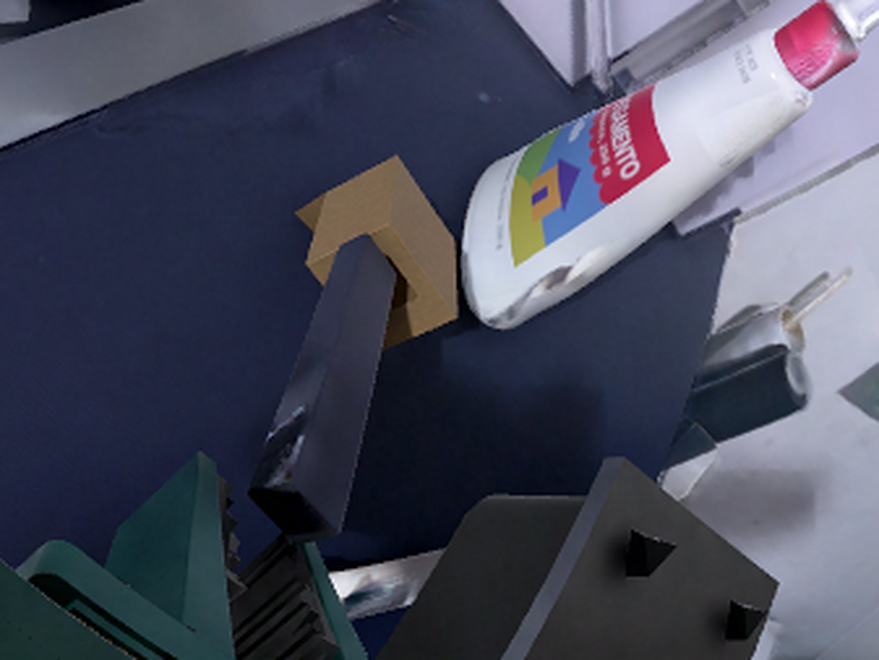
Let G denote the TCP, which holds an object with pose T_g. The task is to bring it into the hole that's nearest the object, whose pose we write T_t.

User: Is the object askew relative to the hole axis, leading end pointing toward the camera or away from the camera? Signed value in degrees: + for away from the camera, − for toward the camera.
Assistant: 3

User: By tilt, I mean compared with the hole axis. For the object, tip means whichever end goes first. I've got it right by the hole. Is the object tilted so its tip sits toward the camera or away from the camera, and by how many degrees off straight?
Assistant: Tip away from the camera, 3°

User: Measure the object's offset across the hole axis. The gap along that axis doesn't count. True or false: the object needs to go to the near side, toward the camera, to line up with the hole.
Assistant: False

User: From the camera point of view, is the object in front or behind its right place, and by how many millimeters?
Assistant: In front, 9 mm

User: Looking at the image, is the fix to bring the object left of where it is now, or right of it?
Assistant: The fix is to bring it right.

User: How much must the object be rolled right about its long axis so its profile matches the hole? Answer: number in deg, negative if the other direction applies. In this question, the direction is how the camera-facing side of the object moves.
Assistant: 0

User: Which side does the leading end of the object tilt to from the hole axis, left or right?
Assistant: right

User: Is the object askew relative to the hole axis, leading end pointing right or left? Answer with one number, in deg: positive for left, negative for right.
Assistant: -3

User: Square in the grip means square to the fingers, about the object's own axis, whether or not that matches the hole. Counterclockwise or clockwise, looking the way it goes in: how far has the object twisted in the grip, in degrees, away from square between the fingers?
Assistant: clockwise, 14 degrees
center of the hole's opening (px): (383,283)
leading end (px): (368,260)
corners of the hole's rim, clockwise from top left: (347,269), (385,251), (419,297), (382,314)
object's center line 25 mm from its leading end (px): (354,310)
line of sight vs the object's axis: 31 degrees
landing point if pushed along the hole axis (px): (368,256)
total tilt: 5 degrees
